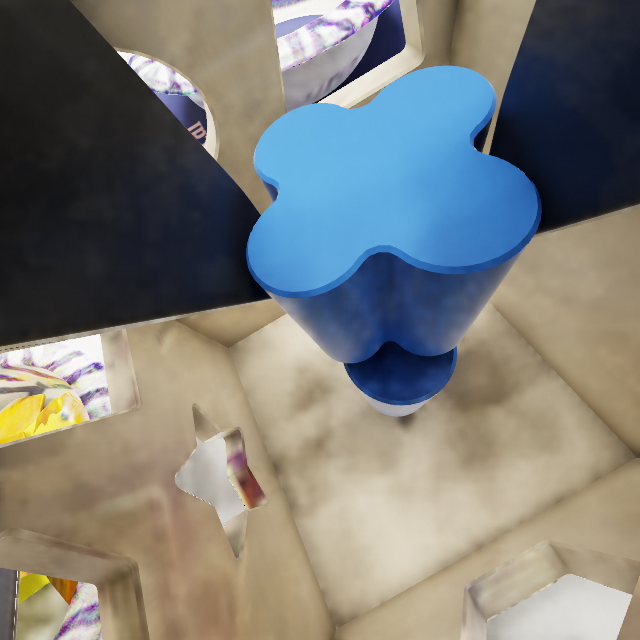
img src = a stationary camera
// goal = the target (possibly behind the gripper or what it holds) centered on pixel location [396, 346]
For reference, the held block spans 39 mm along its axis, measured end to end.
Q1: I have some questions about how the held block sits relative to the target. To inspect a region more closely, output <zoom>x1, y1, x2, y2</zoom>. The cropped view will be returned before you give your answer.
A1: <zoom>210, 110, 580, 480</zoom>
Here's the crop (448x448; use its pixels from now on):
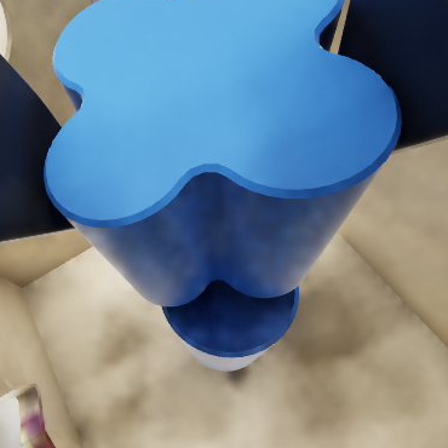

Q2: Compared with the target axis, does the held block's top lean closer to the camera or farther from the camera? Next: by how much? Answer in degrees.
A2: 1° closer

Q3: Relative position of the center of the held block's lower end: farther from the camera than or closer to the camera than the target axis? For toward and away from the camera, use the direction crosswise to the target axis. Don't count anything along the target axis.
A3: Farther

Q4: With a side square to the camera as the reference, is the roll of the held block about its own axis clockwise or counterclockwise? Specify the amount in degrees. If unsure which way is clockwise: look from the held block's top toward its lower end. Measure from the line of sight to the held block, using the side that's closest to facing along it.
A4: 1° counterclockwise

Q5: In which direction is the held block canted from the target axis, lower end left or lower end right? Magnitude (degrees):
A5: 1° right

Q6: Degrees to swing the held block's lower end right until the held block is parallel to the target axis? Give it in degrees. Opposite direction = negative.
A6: -1

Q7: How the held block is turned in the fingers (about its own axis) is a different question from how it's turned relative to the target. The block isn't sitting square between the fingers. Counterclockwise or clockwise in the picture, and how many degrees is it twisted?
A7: Clockwise, 3°

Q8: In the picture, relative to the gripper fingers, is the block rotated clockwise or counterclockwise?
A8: It's rotated clockwise.
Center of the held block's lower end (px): (209, 221)
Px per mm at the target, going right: 4.9
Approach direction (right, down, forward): [0.23, 0.36, 0.90]
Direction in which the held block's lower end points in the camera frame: [0.26, 0.35, 0.90]
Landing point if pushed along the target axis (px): (209, 228)
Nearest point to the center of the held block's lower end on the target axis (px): (225, 281)
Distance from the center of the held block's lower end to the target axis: 14 mm
